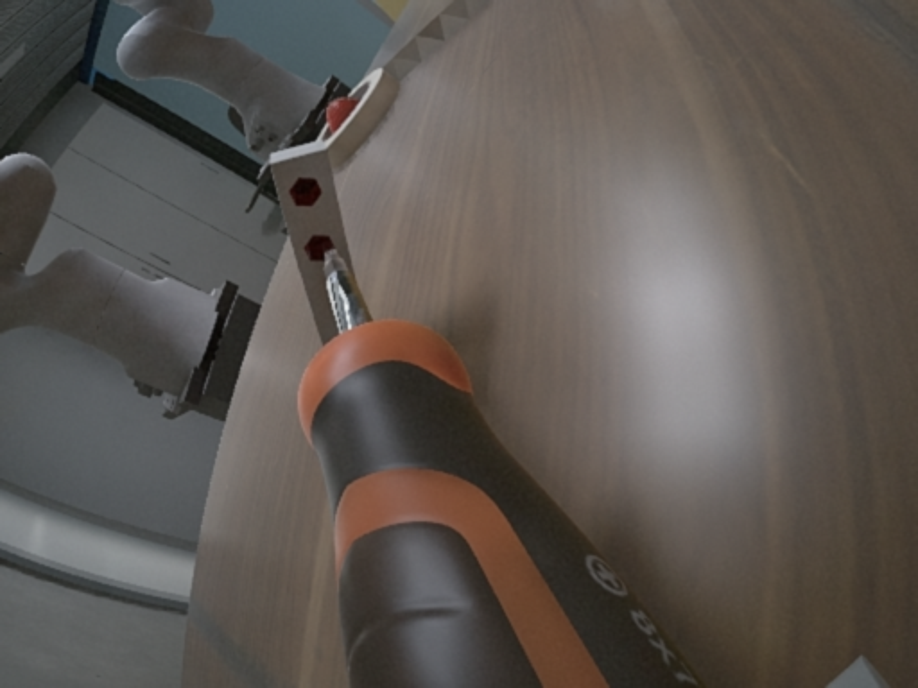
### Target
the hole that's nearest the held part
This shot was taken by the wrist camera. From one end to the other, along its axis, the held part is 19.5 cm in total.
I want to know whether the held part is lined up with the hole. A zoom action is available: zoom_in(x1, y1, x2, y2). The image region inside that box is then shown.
zoom_in(220, 160, 400, 340)
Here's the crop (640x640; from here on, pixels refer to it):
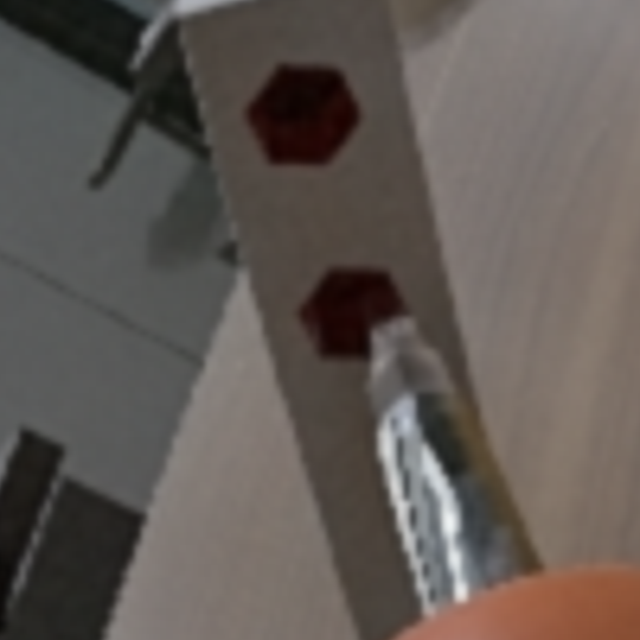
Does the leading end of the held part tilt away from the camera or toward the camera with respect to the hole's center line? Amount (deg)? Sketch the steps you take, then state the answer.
If it were straight, the held part would be seen about 23° from end-on
It's seen about 22° from end-on
Its rear end leans 23 - 22 = 1° toward the camera, so its leading end points away from the camera
Answer: away, 1°
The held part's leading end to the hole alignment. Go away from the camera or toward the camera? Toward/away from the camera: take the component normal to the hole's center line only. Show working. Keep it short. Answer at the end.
Leading end at [391, 328], hole at [353, 314]
Gap along the axis ≈ 12.9 mm
Pushed straight in, it lands at [376, 280]
Its miss has a component of 25.7 px toward the camera
Scale that way ≈ 9.11 px/mm
Offset = 25.7 / 9.11 = 2.8 mm
Answer: away
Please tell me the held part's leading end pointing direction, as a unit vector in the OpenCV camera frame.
[-0.37, -0.53, 0.76]
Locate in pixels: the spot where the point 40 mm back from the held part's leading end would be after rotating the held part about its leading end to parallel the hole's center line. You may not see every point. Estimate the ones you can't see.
[459, 538]
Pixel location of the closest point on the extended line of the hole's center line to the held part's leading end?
[367, 365]
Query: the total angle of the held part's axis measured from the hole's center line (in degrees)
1°
